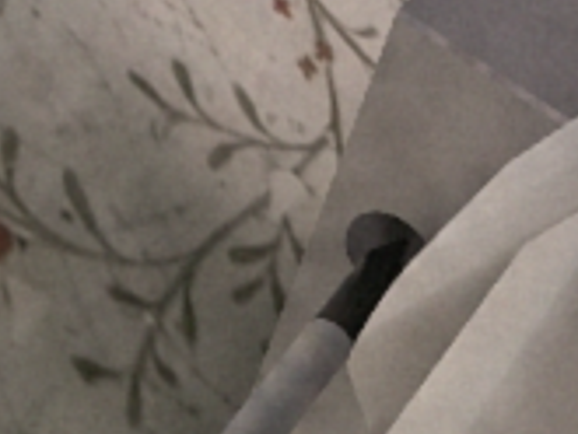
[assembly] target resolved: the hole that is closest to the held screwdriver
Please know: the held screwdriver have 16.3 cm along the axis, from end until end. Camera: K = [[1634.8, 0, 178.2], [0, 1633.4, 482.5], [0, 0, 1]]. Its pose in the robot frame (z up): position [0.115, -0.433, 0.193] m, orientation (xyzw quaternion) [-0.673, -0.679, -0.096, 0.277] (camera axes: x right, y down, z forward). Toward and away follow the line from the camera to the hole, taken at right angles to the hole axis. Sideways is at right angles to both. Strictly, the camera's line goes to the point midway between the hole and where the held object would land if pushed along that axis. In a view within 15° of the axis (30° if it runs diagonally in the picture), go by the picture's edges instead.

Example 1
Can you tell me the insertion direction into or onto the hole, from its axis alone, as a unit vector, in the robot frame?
[-0.67, 0.74, 0.00]
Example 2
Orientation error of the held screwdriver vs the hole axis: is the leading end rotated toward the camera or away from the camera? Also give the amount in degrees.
Toward, 7.6 degrees
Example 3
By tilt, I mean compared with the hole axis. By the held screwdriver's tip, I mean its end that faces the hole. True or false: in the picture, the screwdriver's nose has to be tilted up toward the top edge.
False
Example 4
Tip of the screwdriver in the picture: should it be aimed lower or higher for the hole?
lower
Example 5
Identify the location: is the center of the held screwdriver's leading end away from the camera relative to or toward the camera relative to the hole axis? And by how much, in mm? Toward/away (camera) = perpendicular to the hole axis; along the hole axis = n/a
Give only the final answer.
Toward, 4 mm
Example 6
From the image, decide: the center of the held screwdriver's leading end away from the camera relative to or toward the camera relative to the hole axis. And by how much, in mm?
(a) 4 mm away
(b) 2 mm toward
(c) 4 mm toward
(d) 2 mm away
c
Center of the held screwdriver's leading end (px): (404, 241)
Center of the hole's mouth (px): (388, 255)
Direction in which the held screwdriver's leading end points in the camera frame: [0.56, -0.71, 0.42]
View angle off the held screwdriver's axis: 53.8 degrees
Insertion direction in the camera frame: [0.60, -0.59, 0.54]
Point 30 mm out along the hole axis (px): (221, 418)
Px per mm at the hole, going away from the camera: 6.7
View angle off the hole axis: 46.6 degrees
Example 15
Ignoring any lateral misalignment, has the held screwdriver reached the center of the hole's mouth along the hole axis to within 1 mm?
Yes
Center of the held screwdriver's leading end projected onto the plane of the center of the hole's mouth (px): (409, 237)
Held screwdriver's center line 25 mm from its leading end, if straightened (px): (265, 376)
